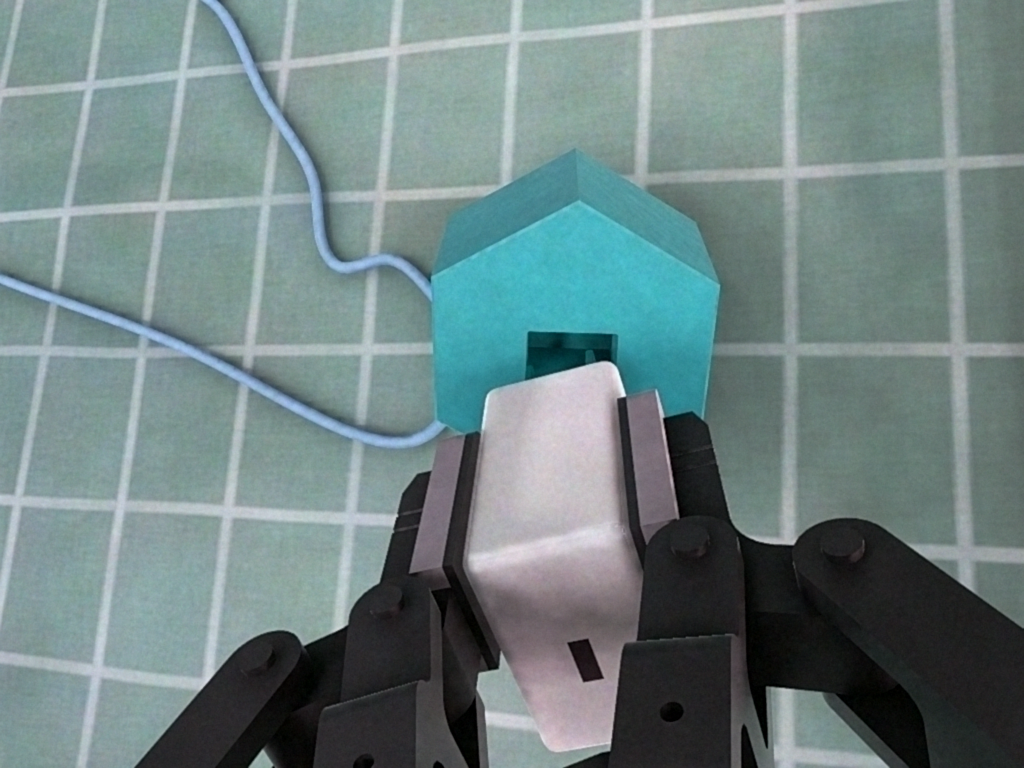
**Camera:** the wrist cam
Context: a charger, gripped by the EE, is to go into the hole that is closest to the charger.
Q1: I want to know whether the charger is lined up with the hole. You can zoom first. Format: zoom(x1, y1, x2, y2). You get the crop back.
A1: zoom(450, 280, 680, 510)
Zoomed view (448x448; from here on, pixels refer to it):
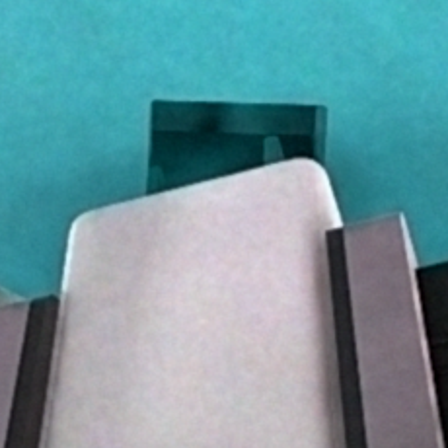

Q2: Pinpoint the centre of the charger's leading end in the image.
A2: (220, 175)

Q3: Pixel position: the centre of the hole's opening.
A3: (236, 149)

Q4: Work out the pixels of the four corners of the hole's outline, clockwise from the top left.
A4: (149, 99), (328, 105), (321, 198), (147, 192)

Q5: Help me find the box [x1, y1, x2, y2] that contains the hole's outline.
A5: [147, 99, 328, 198]

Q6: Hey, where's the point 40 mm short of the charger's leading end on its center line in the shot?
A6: (216, 407)

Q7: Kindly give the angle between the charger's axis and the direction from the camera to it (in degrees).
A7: 30°

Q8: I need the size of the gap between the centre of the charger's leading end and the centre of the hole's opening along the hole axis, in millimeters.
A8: 5.1 mm

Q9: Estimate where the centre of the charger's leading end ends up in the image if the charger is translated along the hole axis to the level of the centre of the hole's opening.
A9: (219, 153)

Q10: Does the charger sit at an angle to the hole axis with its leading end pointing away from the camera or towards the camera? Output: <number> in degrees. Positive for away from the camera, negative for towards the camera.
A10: -3

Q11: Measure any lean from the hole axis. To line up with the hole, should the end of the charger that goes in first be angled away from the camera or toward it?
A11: away

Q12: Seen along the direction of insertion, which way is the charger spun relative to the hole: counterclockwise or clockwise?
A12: It's spun counterclockwise.

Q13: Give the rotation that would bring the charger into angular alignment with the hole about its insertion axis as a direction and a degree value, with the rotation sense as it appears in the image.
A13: clockwise 19 deg

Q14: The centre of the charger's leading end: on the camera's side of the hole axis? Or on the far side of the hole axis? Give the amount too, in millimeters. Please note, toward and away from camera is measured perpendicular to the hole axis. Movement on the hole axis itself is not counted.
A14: far side, 0.4 mm
